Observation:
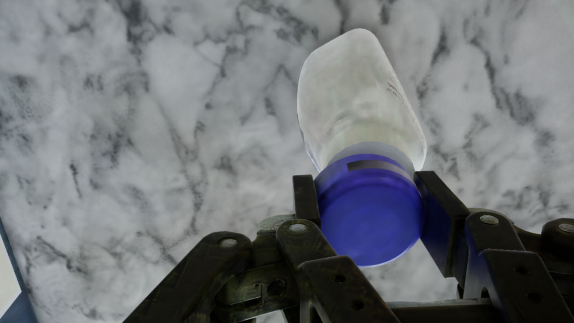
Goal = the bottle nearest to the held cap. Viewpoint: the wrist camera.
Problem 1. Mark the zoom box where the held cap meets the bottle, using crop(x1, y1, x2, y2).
crop(230, 60, 440, 270)
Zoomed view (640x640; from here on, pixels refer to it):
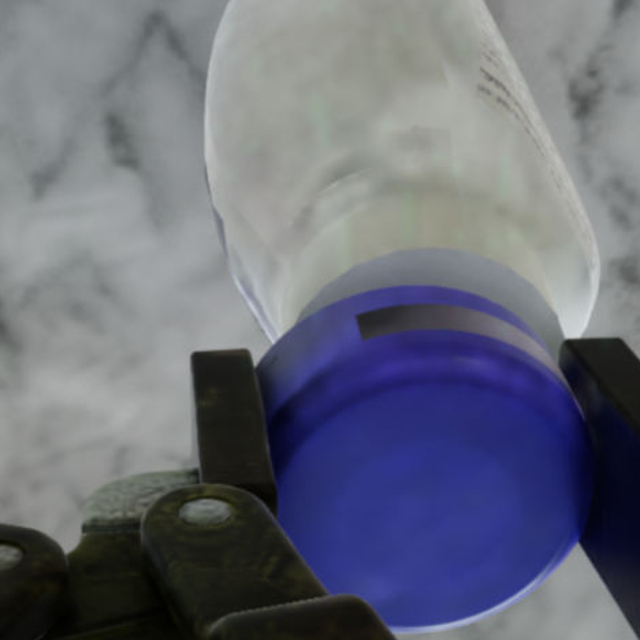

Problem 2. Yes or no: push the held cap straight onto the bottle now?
No. Swing the held cap's rear end 6 deg left and 3 deg towards the camera, pivoting on its leading end. Move the held cap 4.0 mm right. Then guide it straight on.
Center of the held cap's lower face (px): (398, 424)
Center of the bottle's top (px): (424, 375)
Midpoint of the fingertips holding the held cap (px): (399, 412)
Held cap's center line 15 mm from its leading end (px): (420, 497)
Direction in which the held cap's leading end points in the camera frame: [-0.03, -0.47, 0.88]
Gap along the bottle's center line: 10.3 mm
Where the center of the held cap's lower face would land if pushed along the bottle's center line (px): (393, 382)
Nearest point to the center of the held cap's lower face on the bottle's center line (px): (430, 417)
